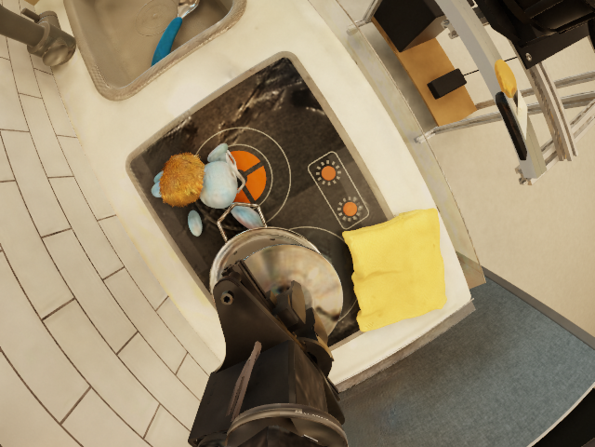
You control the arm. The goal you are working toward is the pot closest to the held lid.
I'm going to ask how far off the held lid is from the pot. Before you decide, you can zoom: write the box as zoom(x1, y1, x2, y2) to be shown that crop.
zoom(160, 190, 390, 420)
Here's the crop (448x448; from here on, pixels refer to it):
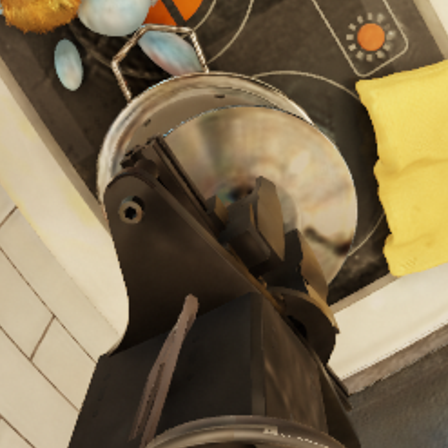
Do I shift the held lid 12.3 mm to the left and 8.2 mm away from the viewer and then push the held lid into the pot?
No. Swing the held lid's back end 10° to the left and 7° away from the viewer, pivoting on its leading end. Then make that move, and push it straight in.
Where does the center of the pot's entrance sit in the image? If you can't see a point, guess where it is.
[213, 191]
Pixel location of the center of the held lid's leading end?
[244, 223]
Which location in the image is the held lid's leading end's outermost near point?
[250, 104]
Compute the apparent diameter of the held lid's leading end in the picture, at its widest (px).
238
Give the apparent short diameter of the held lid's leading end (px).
219
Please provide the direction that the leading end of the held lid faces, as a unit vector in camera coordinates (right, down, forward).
[-0.23, -0.06, 0.97]
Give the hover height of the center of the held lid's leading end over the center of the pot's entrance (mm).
46.9
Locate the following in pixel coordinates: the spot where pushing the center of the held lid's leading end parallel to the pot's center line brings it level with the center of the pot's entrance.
[244, 175]
